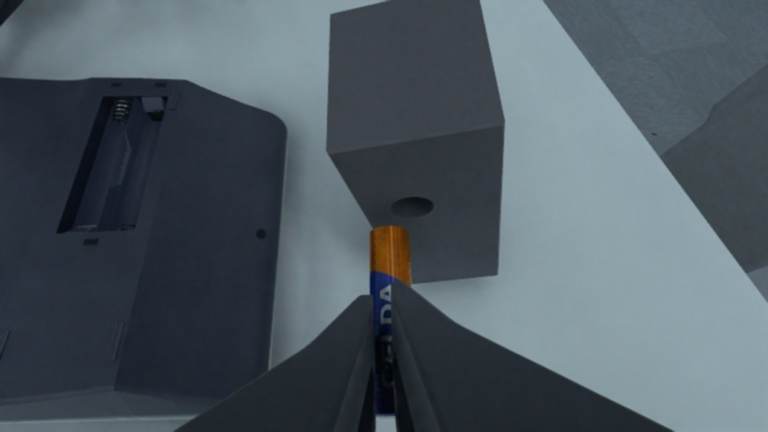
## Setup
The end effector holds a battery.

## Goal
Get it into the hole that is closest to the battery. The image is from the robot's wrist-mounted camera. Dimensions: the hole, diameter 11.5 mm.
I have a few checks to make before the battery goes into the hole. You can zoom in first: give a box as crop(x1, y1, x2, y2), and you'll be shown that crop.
crop(300, 180, 440, 320)
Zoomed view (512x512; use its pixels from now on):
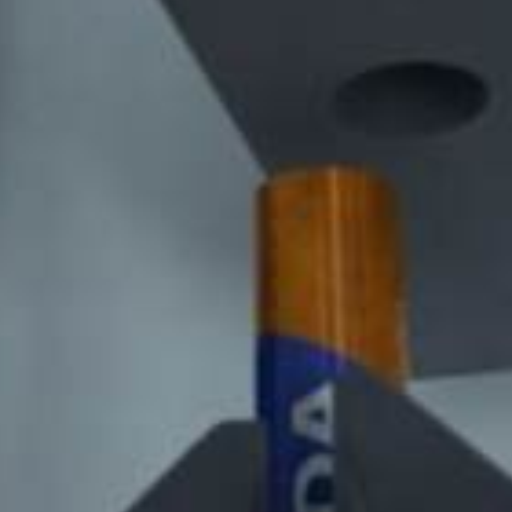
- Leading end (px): (324,180)
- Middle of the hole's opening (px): (409,101)
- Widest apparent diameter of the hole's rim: 160 px
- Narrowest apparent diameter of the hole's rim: 74 px
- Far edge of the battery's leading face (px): (328,209)
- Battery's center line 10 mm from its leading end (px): (329,313)
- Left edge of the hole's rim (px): (329,106)
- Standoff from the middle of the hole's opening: 5.1 mm
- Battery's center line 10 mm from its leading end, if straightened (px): (330,313)
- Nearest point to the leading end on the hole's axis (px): (414,165)
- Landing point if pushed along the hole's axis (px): (321,116)
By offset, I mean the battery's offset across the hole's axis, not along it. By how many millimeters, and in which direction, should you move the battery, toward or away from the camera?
1.6 mm toward the camera
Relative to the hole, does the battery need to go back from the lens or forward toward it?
Forward toward the lens, 1.6 mm.
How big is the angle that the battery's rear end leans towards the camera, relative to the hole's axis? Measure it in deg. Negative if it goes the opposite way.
0
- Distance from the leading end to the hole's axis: 6.6 mm
